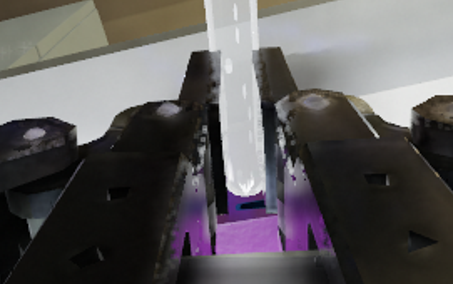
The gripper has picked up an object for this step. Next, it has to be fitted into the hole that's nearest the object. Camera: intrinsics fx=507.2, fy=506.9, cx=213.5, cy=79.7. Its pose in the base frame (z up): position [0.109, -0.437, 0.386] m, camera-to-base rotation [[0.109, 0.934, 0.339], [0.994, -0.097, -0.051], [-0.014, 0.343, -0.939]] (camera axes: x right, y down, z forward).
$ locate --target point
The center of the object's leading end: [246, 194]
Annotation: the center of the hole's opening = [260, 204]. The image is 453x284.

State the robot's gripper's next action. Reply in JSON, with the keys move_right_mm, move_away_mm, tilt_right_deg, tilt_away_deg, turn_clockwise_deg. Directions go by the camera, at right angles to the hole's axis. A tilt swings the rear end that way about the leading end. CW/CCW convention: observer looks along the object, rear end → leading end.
{"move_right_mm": 3.4, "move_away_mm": 1.6, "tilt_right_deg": -5, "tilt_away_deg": 15, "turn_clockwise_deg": 0}

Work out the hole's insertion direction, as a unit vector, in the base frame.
[1.00, 0.08, 0.00]

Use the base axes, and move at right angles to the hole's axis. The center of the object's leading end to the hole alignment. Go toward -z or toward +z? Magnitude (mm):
-z, 1.8 mm

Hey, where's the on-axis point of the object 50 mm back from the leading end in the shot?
[234, 38]

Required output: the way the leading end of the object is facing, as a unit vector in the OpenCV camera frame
[0.09, 0.82, 0.56]

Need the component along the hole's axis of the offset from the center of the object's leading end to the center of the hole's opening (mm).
5.3 mm

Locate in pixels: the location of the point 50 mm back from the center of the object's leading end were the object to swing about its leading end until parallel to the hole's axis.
[212, 22]

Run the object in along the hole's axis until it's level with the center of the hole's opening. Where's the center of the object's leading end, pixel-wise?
[249, 209]
